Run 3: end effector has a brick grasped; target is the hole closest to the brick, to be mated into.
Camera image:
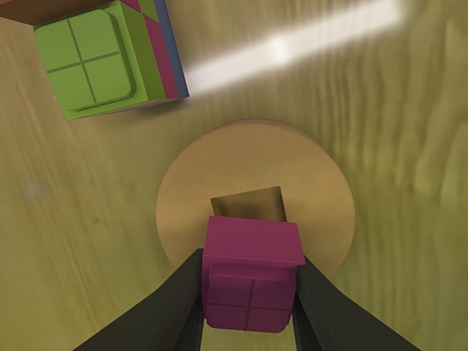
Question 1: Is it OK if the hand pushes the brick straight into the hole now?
No. Swing the brick's tail end 5 degrees left and 14 degrees towards the camera, pivoting on its leading end. Twist it 19 degrees counterclockwise, as seen from its tail end. Then slide it straight in.
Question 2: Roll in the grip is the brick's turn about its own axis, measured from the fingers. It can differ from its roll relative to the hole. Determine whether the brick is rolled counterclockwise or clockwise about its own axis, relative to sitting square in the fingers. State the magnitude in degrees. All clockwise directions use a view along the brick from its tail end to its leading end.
clockwise, 6 degrees
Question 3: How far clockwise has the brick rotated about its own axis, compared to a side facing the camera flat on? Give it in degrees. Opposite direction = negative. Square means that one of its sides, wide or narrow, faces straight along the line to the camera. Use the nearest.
6
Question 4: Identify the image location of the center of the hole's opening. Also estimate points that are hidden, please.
[251, 224]
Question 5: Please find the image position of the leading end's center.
[248, 251]
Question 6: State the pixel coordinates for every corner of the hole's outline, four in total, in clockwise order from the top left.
[209, 198], [279, 185], [292, 250], [226, 260]
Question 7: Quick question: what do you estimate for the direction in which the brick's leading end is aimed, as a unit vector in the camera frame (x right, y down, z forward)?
[0.03, -0.51, 0.86]
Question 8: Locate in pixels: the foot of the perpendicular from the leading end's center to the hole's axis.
[248, 252]
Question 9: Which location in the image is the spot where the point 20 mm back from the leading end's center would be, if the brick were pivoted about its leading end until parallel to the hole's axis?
[244, 283]
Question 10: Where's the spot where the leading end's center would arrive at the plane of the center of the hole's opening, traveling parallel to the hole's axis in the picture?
[251, 223]
